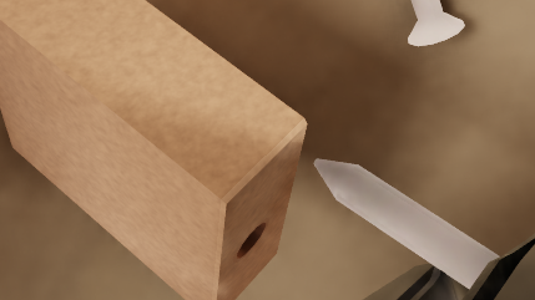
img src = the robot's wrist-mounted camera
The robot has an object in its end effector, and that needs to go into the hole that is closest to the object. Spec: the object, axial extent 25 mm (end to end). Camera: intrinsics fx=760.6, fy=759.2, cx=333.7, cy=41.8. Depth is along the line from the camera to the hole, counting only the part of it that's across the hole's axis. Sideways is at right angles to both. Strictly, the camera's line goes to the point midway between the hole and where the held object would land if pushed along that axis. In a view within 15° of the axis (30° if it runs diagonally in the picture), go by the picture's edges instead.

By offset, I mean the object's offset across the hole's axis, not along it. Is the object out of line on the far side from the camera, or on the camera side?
On the camera side, 9 mm.
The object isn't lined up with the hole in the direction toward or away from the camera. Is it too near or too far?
Too near
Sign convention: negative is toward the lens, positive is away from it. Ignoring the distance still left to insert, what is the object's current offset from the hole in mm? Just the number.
-9
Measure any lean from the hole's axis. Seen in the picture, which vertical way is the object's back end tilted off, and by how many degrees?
Up, 3°
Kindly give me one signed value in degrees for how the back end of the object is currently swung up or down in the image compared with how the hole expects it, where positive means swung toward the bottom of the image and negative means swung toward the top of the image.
-3°
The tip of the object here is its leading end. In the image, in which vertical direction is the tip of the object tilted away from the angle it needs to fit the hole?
Down
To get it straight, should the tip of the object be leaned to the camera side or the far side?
Lean it 4° to the camera side.
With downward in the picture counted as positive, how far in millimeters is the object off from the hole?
-11 mm
